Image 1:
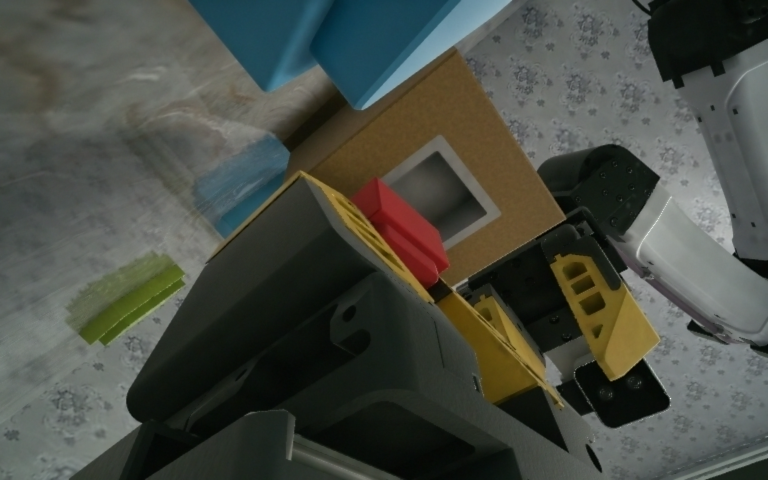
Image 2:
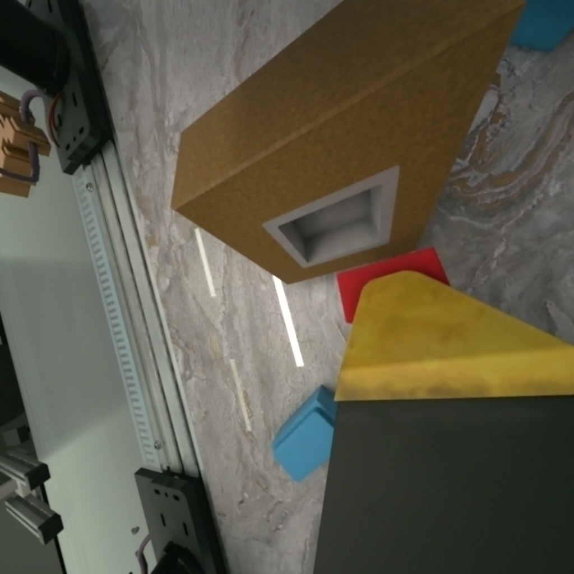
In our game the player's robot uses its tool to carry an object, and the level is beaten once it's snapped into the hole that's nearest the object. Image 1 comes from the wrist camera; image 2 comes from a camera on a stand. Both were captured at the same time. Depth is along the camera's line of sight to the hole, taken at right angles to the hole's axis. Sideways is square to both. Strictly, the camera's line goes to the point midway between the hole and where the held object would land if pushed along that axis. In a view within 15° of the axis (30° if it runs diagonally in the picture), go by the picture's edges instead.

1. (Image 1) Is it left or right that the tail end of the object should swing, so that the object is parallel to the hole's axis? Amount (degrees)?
left, 1 degree
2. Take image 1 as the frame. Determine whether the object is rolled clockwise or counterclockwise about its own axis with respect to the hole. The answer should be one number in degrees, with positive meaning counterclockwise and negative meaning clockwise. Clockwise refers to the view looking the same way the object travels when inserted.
+5
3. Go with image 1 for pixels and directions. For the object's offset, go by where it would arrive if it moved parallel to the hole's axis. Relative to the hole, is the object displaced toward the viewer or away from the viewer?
Toward the viewer
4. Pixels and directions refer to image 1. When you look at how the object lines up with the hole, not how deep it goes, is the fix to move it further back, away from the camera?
Yes
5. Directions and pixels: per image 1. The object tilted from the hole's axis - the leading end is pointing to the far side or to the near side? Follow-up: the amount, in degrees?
0 degrees
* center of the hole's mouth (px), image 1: [425, 210]
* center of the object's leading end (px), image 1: [375, 233]
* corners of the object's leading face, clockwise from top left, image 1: [309, 236], [375, 175], [439, 231], [375, 282]
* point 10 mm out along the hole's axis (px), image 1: [429, 225]
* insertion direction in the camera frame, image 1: [-0.07, -0.60, 0.80]
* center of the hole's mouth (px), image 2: [334, 235]
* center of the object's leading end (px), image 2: [382, 275]
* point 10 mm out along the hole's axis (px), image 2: [339, 255]
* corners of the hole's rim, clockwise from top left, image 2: [276, 226], [382, 183], [379, 241], [307, 263]
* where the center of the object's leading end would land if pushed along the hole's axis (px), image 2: [371, 240]
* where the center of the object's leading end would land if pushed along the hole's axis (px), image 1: [372, 207]
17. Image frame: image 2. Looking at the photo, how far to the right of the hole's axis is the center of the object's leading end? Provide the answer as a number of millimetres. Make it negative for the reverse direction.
+13.7
